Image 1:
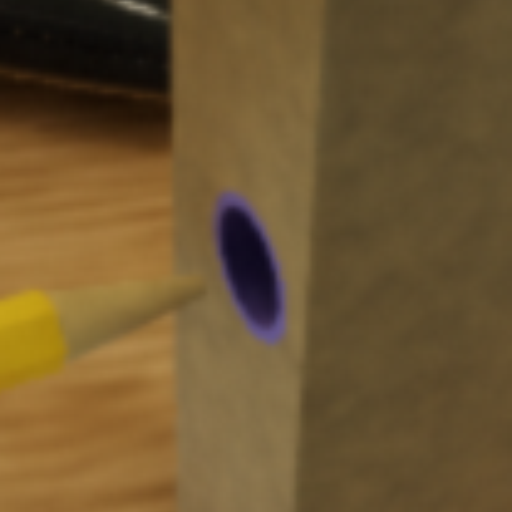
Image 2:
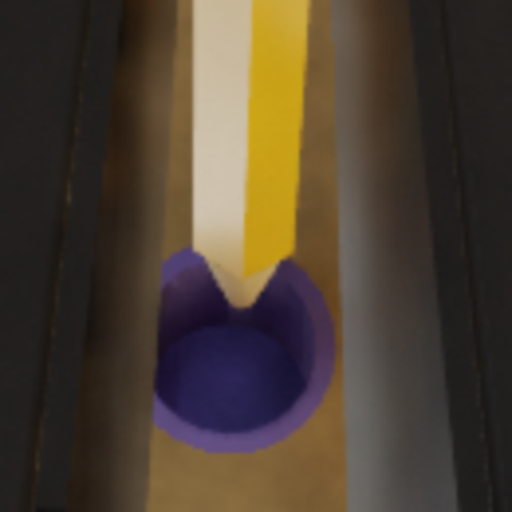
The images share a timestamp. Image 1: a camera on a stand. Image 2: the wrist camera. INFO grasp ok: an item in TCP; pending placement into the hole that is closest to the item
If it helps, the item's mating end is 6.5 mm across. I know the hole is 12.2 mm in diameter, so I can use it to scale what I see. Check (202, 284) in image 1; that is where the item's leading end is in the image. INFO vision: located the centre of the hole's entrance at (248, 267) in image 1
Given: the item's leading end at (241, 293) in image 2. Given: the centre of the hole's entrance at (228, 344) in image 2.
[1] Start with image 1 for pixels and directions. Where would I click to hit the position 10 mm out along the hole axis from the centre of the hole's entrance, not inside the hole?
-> (148, 299)

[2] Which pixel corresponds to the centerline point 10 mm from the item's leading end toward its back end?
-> (100, 315)

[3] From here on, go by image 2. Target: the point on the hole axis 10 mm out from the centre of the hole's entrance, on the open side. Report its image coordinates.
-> (229, 296)

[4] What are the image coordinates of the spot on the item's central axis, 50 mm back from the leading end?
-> (250, 29)

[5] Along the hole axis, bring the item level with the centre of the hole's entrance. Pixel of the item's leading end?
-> (240, 312)

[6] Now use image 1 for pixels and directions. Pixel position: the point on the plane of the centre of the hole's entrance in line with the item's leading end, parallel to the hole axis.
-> (240, 272)

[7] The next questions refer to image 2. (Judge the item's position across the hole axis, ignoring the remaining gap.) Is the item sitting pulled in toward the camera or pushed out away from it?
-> Pushed out away from the camera, 2.3 mm.

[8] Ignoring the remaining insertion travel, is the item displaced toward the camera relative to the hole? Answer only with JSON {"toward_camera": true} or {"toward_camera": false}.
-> {"toward_camera": false}

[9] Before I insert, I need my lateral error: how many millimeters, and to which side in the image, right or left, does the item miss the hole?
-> 0.8 mm, right

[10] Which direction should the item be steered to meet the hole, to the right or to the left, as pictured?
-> It should be steered to the left.

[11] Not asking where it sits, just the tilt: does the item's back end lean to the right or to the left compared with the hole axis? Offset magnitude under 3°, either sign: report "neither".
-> neither

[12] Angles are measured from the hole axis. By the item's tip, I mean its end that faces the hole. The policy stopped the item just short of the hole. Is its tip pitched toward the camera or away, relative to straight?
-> Its tip is pitched away from the camera.
